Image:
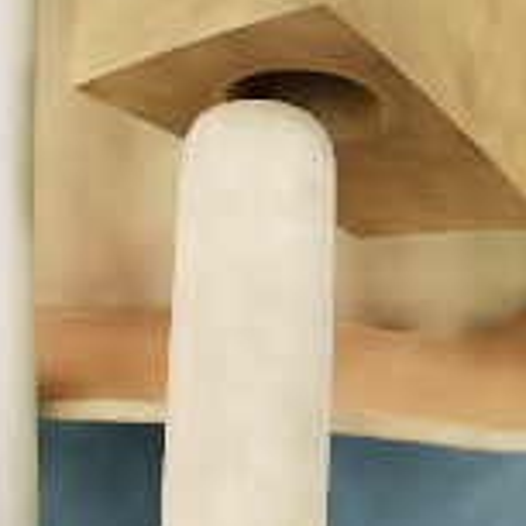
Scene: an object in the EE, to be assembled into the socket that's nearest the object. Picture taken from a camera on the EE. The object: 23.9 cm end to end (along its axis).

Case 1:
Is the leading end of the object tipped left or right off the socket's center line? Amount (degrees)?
1.2° left
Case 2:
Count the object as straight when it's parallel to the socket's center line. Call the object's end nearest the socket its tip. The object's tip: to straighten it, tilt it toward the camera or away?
Toward, by 10.8°.
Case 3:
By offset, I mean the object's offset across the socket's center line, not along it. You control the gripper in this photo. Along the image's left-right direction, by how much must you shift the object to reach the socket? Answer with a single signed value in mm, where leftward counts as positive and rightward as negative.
-4.5 mm
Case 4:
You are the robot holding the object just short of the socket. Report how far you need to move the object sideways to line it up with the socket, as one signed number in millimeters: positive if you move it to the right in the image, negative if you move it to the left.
+4.5 mm
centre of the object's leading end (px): (259, 127)
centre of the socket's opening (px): (304, 107)
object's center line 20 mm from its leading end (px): (252, 278)
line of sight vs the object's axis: 52.2°
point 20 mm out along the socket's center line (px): (294, 267)
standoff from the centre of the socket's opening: 3.4 mm
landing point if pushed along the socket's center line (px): (261, 102)
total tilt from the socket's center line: 10.8°
